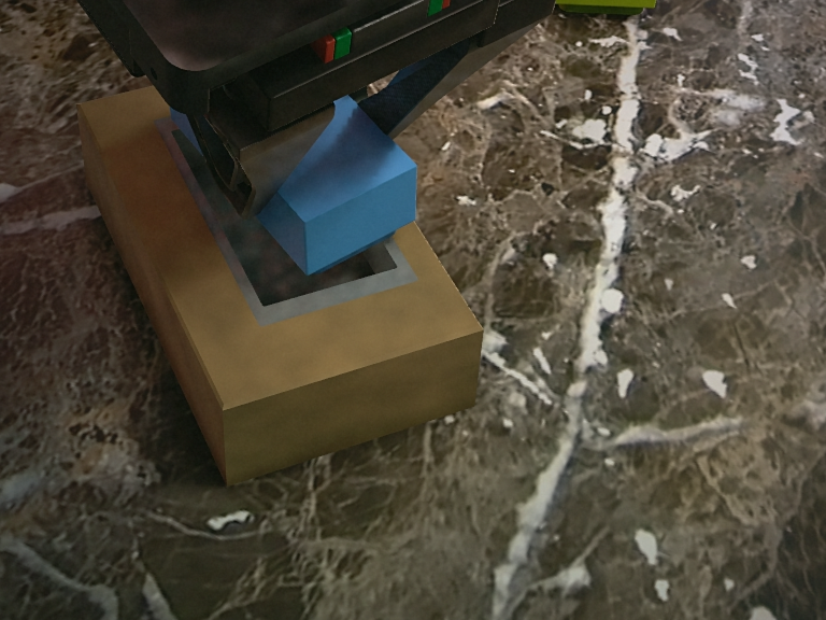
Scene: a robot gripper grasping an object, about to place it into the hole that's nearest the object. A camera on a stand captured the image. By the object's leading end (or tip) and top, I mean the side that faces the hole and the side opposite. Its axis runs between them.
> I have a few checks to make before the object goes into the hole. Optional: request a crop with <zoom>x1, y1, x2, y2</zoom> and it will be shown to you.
<zoom>80, 0, 540, 460</zoom>
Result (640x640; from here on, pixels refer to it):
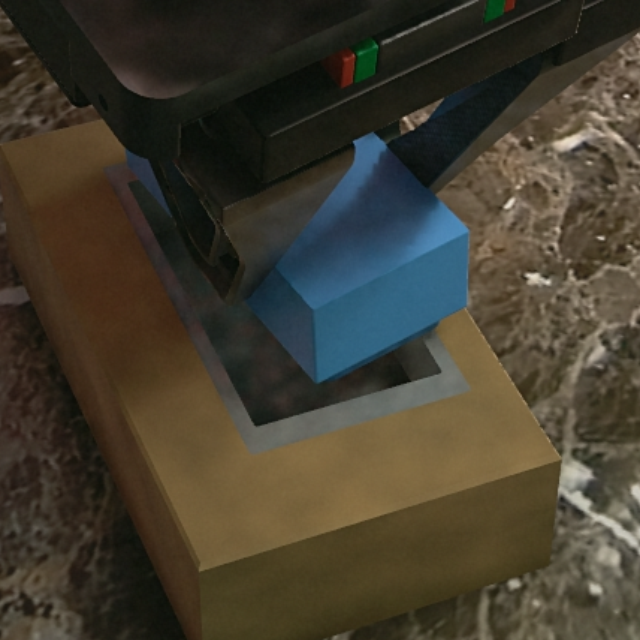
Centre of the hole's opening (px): (279, 274)
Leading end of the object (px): (294, 253)
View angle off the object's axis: 44°
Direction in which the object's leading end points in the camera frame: [-0.02, 0.63, 0.78]
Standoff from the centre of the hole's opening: 1.8 mm
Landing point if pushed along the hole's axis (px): (294, 260)
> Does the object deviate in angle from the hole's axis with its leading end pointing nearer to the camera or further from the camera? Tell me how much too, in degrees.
Further, 4°
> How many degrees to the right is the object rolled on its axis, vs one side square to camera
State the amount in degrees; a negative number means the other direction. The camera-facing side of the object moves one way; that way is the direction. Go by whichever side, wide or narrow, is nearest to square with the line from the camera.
30
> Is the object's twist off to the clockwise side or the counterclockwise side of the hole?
counterclockwise
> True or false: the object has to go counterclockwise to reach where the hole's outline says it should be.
False.
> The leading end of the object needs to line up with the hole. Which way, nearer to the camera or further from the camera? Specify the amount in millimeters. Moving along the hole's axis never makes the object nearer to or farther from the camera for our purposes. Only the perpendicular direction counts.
Nearer, 3.5 mm
